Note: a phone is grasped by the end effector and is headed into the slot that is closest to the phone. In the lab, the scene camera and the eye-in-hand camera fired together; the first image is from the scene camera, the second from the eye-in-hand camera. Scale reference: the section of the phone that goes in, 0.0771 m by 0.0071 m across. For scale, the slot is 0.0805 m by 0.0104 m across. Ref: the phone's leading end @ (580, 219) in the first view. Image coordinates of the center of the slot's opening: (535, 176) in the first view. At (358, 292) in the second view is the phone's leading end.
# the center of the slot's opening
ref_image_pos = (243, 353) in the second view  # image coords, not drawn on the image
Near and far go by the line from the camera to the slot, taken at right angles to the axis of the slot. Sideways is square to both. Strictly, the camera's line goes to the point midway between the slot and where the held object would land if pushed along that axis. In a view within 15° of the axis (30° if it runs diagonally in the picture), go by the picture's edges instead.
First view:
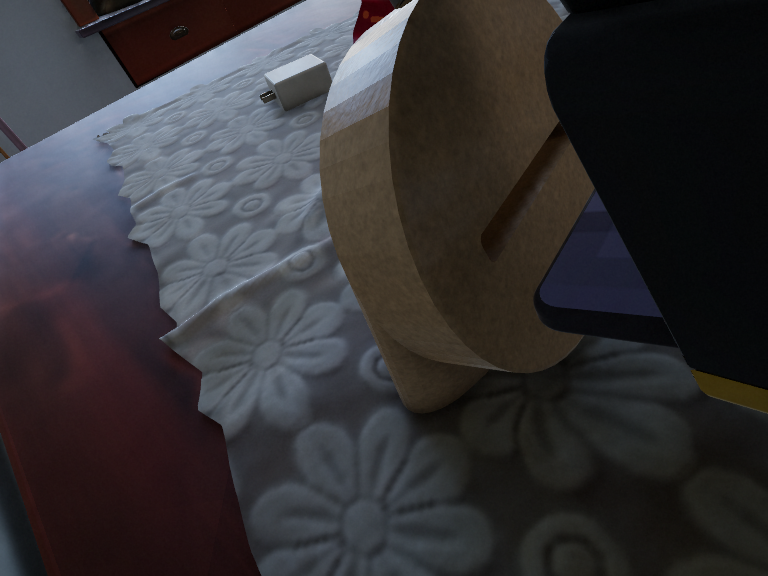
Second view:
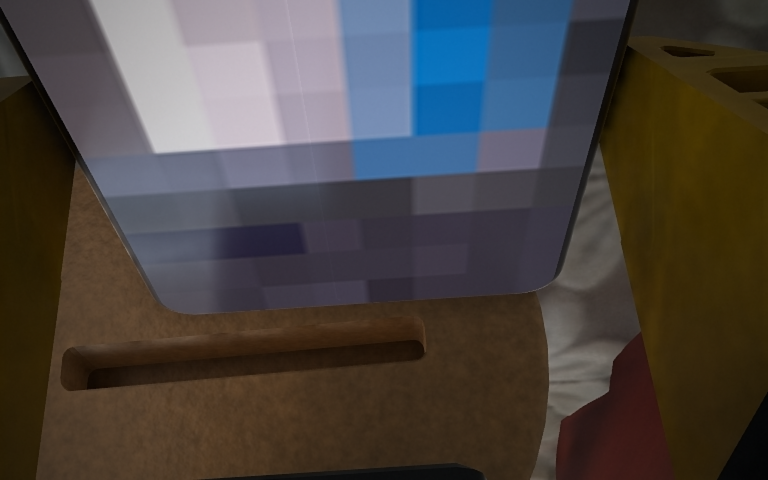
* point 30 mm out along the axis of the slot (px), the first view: (631, 153)
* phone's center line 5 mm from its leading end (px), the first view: (600, 218)
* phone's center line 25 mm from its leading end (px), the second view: (349, 222)
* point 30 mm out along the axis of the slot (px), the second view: (212, 301)
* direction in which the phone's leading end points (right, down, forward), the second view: [0.03, 0.54, 0.84]
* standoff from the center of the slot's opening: 24 mm
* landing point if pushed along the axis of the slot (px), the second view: (365, 334)
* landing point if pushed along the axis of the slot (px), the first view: (506, 229)
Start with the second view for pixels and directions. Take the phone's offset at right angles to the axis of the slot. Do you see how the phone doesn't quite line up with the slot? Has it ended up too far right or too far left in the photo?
It's ended up too far right.
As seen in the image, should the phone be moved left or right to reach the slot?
Left
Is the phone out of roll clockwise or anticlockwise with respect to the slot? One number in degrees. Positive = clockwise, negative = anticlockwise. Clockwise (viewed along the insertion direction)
1
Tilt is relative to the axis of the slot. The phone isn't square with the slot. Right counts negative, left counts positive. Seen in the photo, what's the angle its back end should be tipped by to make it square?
3°
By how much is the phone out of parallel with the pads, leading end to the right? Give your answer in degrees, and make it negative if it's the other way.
1
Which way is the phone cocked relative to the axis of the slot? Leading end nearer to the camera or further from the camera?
nearer
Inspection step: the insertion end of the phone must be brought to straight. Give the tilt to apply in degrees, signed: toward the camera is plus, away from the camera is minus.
-5°
